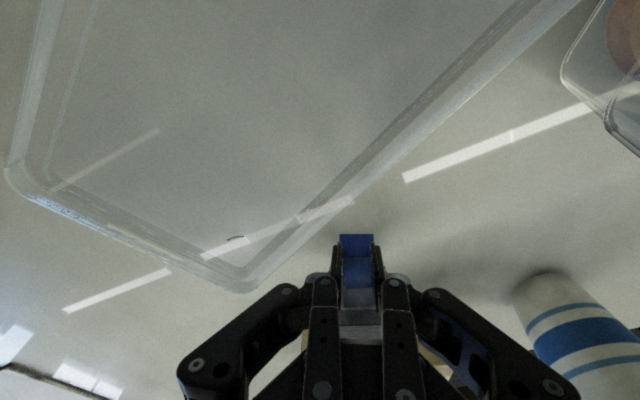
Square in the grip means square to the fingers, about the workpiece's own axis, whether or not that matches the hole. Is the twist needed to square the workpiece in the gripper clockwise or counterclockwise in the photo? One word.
clockwise
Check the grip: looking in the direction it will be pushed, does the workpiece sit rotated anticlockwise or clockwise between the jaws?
It sits rotated anticlockwise between the jaws.
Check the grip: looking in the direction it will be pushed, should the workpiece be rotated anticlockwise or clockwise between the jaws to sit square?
It should be rotated clockwise between the jaws.
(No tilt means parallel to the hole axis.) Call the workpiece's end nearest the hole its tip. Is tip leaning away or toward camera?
toward
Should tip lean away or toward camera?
away
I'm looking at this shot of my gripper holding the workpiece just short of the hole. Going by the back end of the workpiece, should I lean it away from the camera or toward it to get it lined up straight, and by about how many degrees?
Toward the camera, 9°
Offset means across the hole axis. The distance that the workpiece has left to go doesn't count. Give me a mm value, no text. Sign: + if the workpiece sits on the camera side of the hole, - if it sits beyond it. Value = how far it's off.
-5.1
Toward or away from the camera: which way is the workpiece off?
Away from the camera
